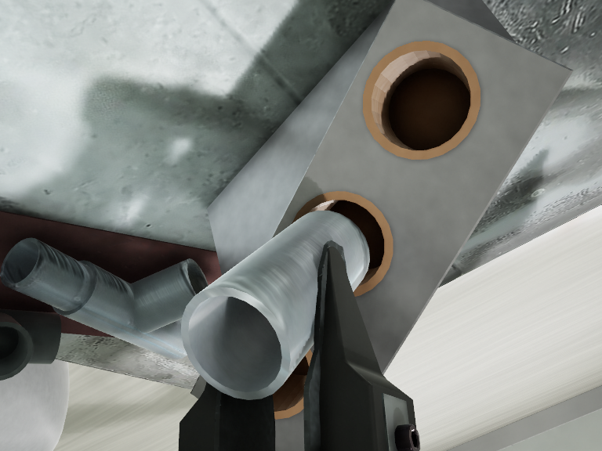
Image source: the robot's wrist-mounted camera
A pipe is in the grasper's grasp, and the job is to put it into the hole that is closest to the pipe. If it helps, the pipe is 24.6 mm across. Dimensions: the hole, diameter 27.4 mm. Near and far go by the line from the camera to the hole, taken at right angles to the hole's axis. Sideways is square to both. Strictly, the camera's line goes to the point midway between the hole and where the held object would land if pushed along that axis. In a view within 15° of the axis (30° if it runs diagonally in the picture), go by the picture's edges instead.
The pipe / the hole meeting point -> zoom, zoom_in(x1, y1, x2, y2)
zoom_in(200, 150, 470, 420)
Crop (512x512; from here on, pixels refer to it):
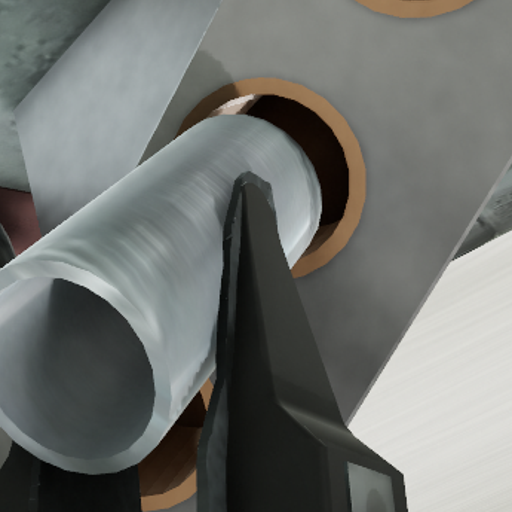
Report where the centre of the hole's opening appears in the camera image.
[263, 180]
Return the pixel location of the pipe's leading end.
[241, 194]
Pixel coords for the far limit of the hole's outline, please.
[194, 223]
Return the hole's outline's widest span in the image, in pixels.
174
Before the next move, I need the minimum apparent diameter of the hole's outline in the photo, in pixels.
165
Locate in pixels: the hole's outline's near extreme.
[336, 135]
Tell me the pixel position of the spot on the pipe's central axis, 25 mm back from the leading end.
[173, 261]
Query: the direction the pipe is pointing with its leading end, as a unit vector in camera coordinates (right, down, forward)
[0.39, -0.30, 0.87]
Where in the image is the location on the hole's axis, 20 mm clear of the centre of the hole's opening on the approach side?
[229, 201]
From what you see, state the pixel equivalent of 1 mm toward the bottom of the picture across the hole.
6.3
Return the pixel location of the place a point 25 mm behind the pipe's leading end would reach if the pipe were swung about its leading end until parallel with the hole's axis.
[190, 225]
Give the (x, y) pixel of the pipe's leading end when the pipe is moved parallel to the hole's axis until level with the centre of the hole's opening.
[261, 181]
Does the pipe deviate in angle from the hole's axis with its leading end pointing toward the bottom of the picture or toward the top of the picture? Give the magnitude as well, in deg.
6° up
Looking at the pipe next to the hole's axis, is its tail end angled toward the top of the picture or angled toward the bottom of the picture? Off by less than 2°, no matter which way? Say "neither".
Down
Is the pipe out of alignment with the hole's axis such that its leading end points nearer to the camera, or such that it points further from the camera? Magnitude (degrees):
11° nearer
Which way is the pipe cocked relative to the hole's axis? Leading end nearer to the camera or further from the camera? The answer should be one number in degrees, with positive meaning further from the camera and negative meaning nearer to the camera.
-11
